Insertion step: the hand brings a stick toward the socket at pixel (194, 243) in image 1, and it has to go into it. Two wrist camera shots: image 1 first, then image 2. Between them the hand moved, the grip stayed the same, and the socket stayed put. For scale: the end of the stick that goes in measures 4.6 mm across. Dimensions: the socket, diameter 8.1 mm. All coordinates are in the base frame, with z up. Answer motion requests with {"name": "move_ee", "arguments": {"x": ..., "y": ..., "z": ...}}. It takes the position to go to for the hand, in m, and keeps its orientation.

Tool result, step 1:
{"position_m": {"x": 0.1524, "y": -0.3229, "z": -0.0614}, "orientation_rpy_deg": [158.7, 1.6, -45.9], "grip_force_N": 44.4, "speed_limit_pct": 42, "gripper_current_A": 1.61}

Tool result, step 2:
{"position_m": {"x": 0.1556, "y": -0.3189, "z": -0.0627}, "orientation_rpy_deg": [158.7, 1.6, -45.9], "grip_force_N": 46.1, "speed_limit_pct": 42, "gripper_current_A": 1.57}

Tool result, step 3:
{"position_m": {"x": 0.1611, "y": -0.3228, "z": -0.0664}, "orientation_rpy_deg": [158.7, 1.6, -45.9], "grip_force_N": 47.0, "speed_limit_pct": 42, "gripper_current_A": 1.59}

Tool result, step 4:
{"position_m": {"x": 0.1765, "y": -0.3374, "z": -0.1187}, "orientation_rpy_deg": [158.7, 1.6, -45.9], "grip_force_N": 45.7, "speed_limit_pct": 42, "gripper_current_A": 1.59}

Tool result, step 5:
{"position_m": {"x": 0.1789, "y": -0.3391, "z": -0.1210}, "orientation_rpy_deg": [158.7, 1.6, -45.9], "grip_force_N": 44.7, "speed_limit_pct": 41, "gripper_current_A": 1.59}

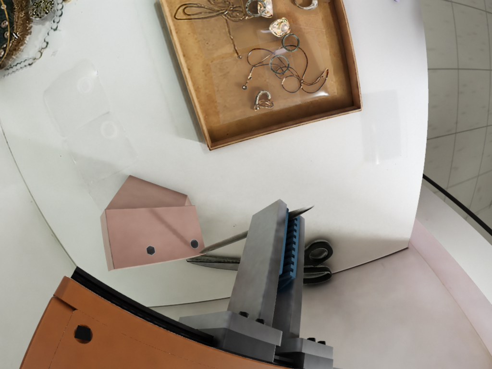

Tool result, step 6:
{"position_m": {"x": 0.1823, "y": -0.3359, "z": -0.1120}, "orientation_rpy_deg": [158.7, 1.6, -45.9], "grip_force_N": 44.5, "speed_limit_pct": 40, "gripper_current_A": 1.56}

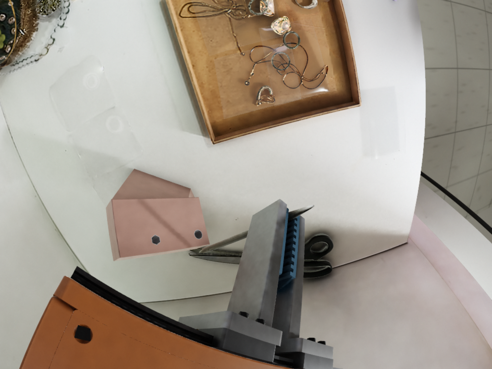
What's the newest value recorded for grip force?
44.5 N
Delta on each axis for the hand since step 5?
{"x": 0.0034, "y": 0.0032, "z": 0.0090}
